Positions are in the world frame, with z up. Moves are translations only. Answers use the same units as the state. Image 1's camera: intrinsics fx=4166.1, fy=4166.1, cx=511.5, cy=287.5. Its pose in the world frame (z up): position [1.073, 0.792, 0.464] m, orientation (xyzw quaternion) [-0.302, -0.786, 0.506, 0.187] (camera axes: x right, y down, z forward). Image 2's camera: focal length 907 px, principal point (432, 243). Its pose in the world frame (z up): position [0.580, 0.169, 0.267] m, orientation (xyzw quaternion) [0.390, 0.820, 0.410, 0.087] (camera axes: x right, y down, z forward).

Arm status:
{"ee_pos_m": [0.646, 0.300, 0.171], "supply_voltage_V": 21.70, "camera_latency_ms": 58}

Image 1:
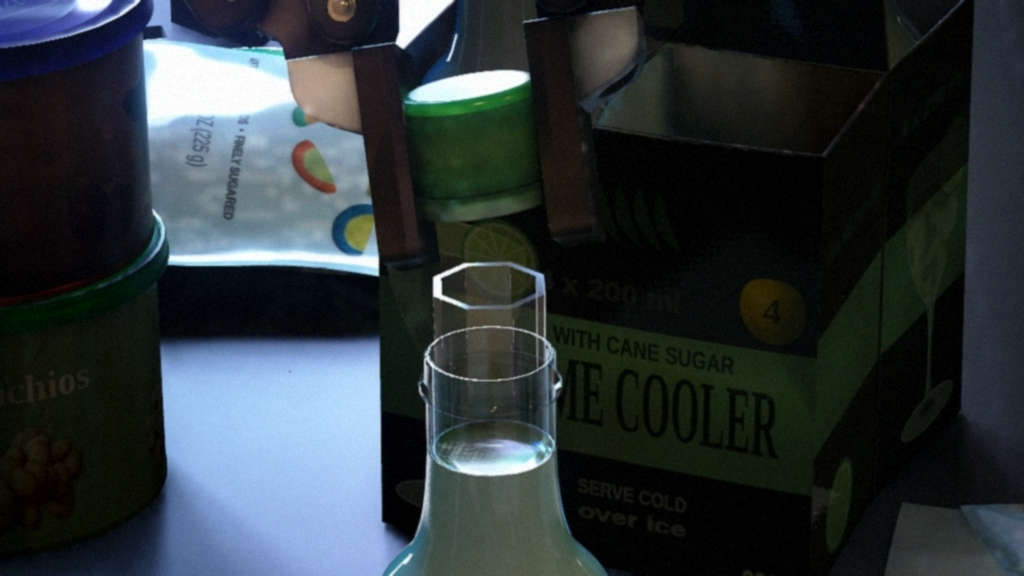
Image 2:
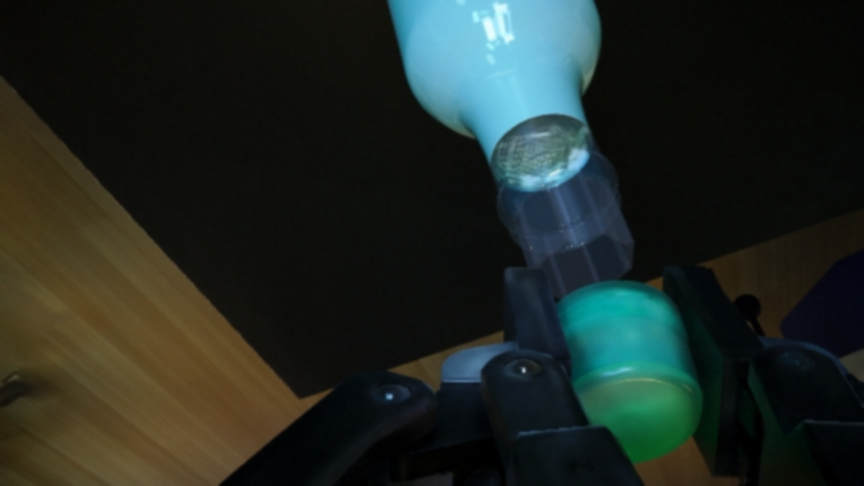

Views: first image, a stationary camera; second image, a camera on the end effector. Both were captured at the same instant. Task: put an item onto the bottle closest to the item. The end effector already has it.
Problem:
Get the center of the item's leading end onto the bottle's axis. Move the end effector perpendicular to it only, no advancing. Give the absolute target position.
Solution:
[0.646, 0.300, 0.171]

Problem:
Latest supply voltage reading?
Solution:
21.70 V
